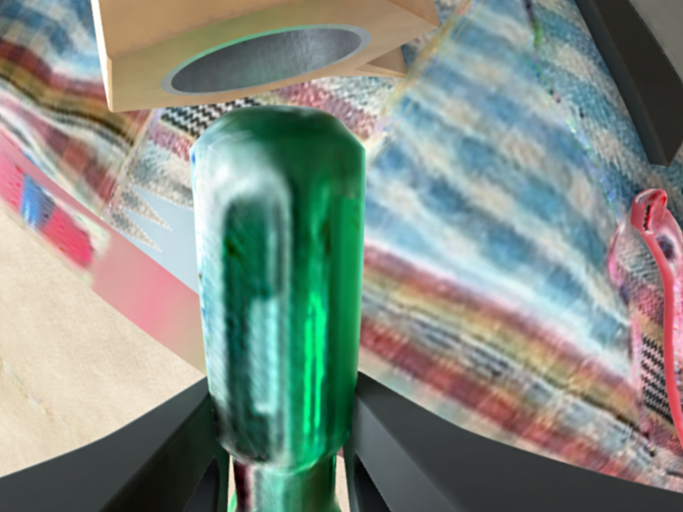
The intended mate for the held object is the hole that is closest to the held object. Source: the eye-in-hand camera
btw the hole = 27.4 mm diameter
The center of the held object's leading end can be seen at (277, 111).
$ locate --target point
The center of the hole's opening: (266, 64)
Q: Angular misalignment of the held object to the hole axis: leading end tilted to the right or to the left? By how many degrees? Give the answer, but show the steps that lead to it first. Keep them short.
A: Leading end at (277, 111)
50 mm back along its center line: (280, 438)
If it were straight, that would be at (351, 427)
The difference has a component of 71.2 px to the left
At about 6.21 px/mm, that's 71.2 / 6.21 = 11.5 mm
Its rear end leans asin(11.5 / 50) = 13° that way, so its leading end points to the right
Final answer: 13 degrees right
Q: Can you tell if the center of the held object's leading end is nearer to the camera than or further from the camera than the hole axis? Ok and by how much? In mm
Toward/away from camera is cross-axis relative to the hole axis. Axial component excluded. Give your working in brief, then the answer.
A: Leading end at (277, 111), hole at (266, 64)
Gap along the axis ≈ 7.2 mm
Pushed straight in, it lands at (265, 61)
Its miss has a component of 2.6 px nearer to the camera
Scale that way ≈ 1.68 px/mm
Offset = 2.6 / 1.68 = 1.5 mm
Final answer: 1.5 mm nearer
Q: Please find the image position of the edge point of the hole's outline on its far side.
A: (270, 82)
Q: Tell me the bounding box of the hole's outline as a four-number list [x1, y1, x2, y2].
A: [171, 28, 361, 92]
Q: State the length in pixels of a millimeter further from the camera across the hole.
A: 1.6
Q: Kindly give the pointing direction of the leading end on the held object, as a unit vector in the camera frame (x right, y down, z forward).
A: [0.00, -0.99, -0.12]
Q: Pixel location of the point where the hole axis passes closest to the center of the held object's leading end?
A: (278, 112)
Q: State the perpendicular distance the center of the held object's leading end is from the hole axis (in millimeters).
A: 1.5
